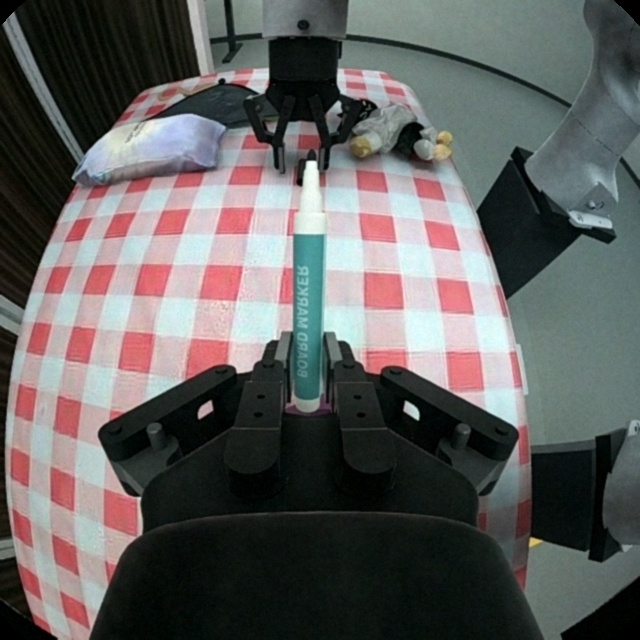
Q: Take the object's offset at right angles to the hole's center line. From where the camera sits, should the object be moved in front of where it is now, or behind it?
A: behind
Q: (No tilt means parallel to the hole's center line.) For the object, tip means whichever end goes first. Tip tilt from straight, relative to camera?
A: 13° away from the camera.
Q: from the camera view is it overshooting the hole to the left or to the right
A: to the left
